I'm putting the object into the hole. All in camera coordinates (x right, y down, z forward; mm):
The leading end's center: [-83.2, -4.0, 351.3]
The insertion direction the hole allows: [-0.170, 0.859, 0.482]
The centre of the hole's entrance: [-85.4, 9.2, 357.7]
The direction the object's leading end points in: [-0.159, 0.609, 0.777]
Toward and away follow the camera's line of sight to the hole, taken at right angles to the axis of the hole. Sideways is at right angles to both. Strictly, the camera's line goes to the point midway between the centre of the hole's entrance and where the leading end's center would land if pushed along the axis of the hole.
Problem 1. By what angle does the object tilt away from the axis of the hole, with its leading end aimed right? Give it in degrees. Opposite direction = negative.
3.6
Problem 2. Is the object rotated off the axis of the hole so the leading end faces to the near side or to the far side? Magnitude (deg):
far side, 22.0°
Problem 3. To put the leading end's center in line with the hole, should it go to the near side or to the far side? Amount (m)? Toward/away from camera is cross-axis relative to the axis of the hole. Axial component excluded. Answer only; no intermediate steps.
near side, 0.0009 m
